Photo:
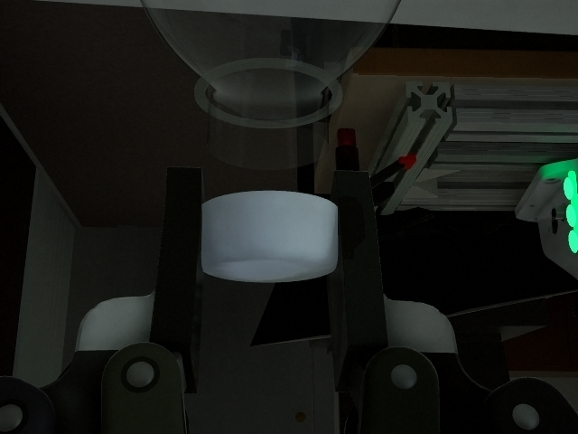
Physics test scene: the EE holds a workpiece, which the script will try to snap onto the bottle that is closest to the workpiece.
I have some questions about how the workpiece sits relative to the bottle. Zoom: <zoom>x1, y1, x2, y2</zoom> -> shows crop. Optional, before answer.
<zoom>160, 120, 370, 330</zoom>
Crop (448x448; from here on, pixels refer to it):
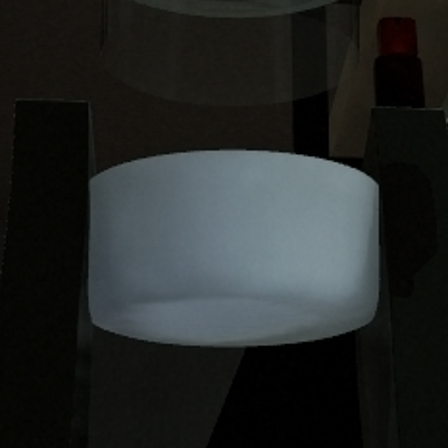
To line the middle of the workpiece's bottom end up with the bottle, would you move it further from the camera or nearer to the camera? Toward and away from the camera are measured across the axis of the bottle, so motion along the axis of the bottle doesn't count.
Nearer
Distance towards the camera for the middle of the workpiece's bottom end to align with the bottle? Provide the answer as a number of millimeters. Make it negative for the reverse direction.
12
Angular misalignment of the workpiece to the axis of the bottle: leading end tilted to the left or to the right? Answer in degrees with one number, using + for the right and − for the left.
-1
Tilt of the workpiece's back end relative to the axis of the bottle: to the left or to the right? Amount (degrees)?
Right, 1 degree
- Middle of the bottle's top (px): [230, 60]
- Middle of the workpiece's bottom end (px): [231, 196]
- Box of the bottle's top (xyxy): [100, 5, 360, 106]
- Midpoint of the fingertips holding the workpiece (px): [230, 175]
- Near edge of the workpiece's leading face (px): [232, 148]
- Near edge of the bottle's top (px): [231, 5]
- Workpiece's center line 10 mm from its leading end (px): [231, 302]
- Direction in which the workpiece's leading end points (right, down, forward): [-0.01, -0.96, 0.28]
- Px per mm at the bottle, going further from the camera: 4.5
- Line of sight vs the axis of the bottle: 68 degrees
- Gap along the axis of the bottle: 9 mm
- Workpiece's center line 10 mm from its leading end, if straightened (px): [230, 302]
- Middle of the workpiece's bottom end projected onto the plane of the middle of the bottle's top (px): [232, 110]
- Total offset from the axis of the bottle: 12 mm
